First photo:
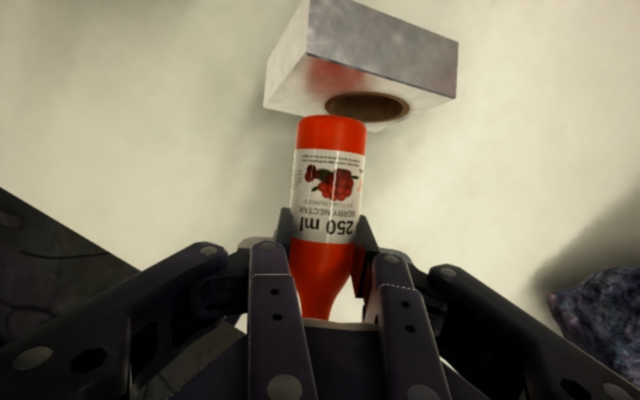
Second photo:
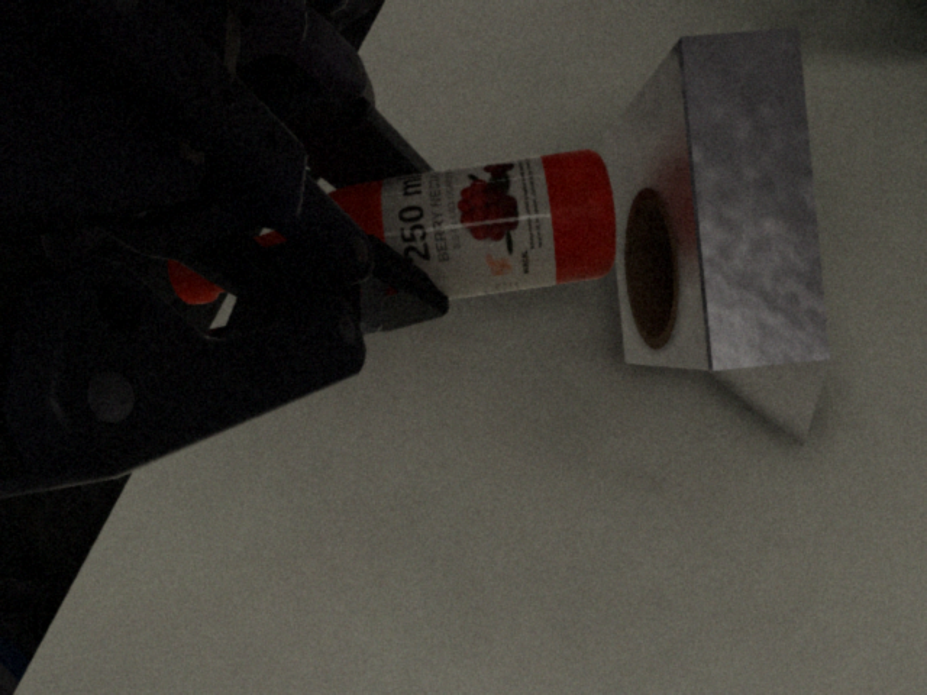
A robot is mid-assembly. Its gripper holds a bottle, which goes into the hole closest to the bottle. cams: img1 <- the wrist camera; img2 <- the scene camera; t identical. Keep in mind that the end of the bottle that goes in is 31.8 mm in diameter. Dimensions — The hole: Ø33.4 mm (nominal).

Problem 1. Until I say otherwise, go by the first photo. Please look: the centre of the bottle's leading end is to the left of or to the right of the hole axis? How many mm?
Left, 15 mm
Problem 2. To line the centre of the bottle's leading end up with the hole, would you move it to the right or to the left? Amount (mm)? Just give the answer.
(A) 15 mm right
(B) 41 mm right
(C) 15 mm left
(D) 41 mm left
A
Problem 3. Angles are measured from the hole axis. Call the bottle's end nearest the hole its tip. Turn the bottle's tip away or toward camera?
away
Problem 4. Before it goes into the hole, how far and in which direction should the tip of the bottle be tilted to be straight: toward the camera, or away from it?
6° away from the camera
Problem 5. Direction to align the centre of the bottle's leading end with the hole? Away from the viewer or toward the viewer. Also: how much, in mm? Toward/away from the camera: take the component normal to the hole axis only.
Away, 4 mm
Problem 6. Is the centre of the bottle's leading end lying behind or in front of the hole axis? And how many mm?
In front, 4 mm
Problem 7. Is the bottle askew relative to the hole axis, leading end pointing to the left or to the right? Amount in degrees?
Right, 1°
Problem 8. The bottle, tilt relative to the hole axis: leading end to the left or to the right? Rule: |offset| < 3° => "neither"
neither
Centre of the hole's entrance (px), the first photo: [366, 109]
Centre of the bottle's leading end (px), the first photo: [332, 121]
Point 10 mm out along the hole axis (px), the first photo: [364, 129]
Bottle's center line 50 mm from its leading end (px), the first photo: [323, 230]
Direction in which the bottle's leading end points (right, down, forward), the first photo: [0.09, -1.00, -0.03]
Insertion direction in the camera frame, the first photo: [0.08, -0.99, 0.08]
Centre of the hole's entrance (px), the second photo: [648, 269]
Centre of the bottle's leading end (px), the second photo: [605, 212]
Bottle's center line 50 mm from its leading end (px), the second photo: [407, 241]
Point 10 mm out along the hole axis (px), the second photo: [608, 273]
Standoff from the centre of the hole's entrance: 8 mm
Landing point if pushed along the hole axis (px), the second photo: [638, 209]
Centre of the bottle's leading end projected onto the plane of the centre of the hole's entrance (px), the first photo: [334, 103]
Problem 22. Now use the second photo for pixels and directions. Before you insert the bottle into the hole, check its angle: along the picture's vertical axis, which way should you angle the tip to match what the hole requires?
Down
